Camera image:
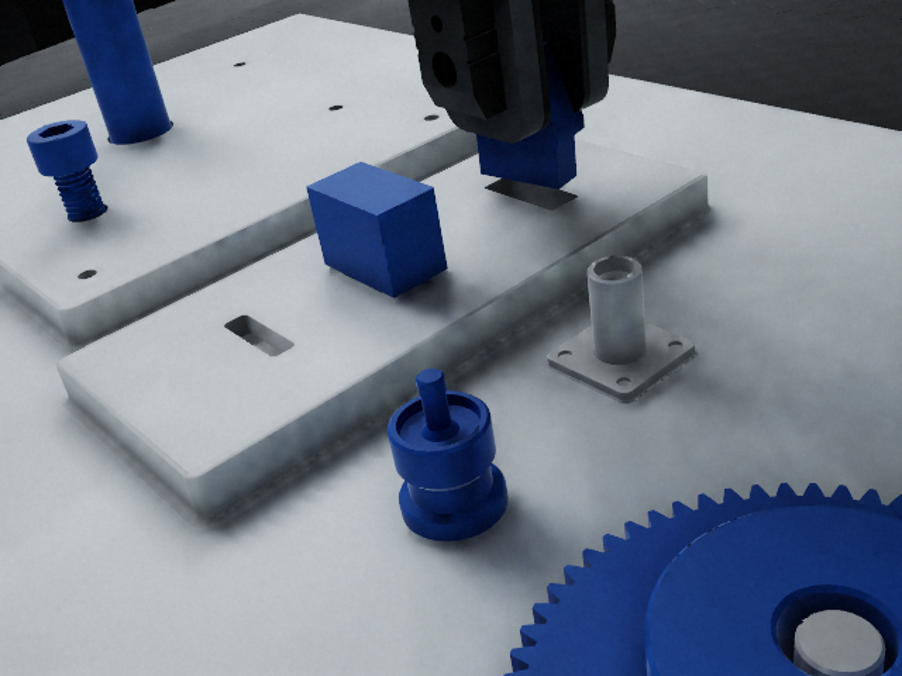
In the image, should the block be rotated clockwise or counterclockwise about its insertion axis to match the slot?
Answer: clockwise
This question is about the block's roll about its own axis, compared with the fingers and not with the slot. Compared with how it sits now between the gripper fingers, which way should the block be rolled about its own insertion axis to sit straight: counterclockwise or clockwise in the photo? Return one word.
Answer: clockwise
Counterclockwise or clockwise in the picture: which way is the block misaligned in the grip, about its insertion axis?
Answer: counterclockwise
